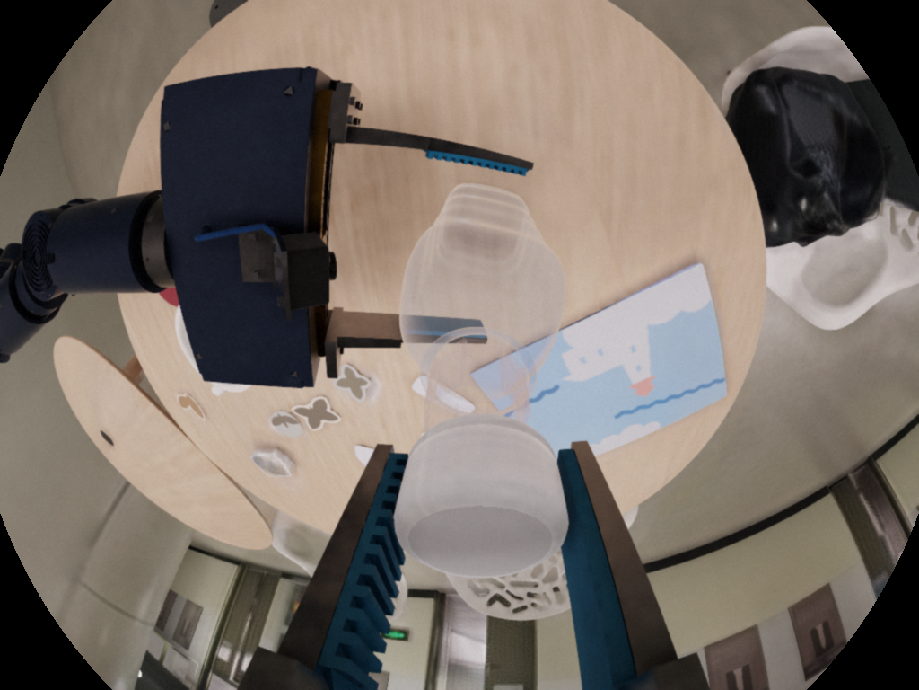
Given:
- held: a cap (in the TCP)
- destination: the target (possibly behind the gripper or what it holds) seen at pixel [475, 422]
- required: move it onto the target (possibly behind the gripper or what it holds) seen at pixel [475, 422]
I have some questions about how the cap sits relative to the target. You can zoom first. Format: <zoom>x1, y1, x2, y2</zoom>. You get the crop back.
<zoom>360, 330, 610, 580</zoom>
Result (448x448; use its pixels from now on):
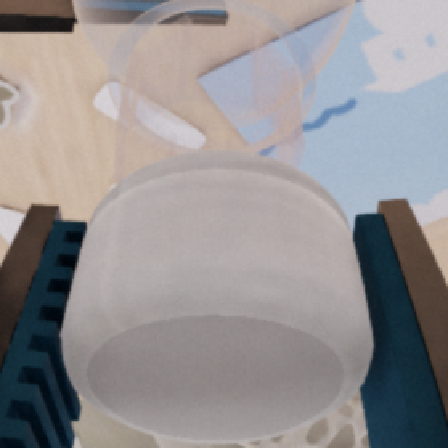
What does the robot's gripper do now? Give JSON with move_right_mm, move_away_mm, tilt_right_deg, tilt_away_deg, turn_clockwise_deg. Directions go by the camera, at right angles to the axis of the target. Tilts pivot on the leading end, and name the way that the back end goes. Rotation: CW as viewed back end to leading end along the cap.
{"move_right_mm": -2.0, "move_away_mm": -1.6, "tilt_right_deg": 0, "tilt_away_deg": 8, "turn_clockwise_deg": 0}
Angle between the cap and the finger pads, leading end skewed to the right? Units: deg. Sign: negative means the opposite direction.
0
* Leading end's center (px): x=218, y=241
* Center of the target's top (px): x=206, y=166
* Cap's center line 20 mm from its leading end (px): x=215, y=374
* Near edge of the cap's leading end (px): x=223, y=142
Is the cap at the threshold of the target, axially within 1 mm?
No
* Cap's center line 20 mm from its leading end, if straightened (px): x=213, y=386
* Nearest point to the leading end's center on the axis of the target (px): x=203, y=233
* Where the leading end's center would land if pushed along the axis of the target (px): x=220, y=174
